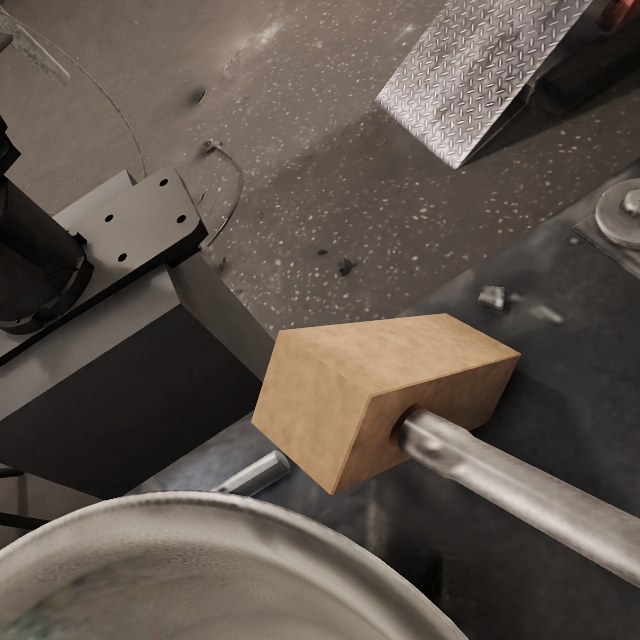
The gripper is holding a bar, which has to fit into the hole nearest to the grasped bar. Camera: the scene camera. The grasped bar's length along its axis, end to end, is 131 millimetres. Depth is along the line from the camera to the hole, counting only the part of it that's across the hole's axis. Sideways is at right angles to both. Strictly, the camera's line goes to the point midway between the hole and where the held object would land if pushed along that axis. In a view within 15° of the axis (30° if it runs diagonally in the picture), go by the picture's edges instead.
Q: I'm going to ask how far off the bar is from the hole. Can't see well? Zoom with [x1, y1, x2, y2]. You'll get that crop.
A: [330, 350, 620, 640]
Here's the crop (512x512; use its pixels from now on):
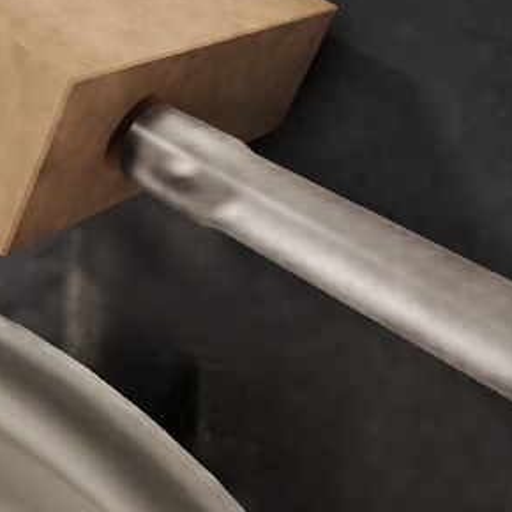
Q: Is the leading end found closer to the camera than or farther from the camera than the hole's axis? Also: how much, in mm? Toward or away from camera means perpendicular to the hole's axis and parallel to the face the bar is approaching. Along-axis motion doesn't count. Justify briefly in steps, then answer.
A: Leading end at (150, 145), hole at (135, 135)
Gap along the axis ≈ 3.0 mm
Pushed straight in, it lands at (135, 134)
Its miss has a component of 1.3 px closer to the camera
Scale that way ≈ 2.44 px/mm
Offset = 1.3 / 2.44 = 0.5 mm
Final answer: 0.5 mm closer
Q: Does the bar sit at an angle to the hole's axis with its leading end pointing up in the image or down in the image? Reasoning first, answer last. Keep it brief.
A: Leading end at (150, 145)
30 mm back along its center line: (330, 243)
If it were straight, that would be at (327, 273)
The difference has a component of 25.0 px up in the image
At about 7.65 px/mm, that's 25.0 / 7.65 = 3.3 mm
Its tail end leans asin(3.3 / 30) = 6° that way, so its leading end points down in the image
Final answer: Down
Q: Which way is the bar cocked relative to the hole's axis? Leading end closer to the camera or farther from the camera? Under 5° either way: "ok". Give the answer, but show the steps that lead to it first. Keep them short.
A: If it were straight, the bar would be seen about 70° from end-on
It's seen about 58° from end-on
Its tail end leans 70 - 58 = 12° closer to the camera, so its leading end points farther from the camera
Final answer: Farther
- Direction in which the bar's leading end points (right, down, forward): [-0.64, -0.27, 0.71]
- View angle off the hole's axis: 69°
